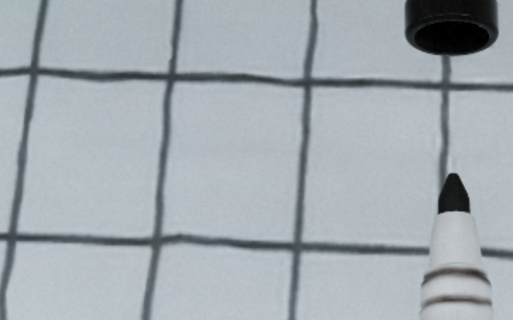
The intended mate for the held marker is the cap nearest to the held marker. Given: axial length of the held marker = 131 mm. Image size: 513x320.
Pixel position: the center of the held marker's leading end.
(453, 173)

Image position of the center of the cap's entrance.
(451, 38)

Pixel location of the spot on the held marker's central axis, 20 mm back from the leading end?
(456, 287)

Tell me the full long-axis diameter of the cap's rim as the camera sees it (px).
75 px

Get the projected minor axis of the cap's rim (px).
32 px

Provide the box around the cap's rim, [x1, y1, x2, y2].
[414, 21, 489, 53]

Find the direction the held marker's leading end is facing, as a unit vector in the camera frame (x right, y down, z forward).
[-0.03, -0.93, 0.37]

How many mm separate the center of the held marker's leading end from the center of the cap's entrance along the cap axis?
23.1 mm

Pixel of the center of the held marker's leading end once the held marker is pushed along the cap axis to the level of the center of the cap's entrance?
(451, 48)

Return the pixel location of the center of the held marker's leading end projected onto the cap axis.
(453, 166)

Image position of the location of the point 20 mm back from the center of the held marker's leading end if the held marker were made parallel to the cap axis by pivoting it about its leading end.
(454, 290)

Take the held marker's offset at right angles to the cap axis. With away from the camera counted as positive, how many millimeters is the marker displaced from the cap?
4.0 mm

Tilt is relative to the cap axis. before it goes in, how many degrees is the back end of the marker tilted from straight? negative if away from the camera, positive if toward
+4°

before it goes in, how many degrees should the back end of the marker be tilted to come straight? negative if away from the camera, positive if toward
-4°
